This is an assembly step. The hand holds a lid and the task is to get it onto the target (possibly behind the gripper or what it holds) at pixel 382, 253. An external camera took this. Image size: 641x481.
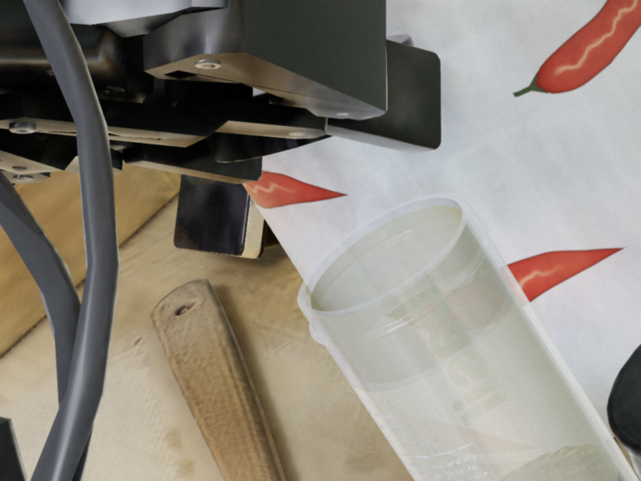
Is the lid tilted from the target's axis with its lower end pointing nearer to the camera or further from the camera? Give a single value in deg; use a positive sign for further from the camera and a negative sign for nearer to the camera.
-10

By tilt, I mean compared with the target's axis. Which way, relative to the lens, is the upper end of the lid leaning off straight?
Away from the lens

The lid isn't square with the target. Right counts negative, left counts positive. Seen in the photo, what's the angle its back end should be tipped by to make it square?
14°

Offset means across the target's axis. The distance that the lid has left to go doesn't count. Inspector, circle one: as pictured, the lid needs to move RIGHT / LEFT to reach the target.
Left

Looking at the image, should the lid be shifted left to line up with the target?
Yes
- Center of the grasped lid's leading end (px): [321, 124]
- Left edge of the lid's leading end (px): [212, 160]
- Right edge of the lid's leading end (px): [429, 88]
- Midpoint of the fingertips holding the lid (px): [345, 125]
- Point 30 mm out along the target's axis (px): [316, 149]
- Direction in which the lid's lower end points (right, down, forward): [0.31, 0.93, 0.18]
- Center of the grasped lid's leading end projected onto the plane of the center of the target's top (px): [398, 246]
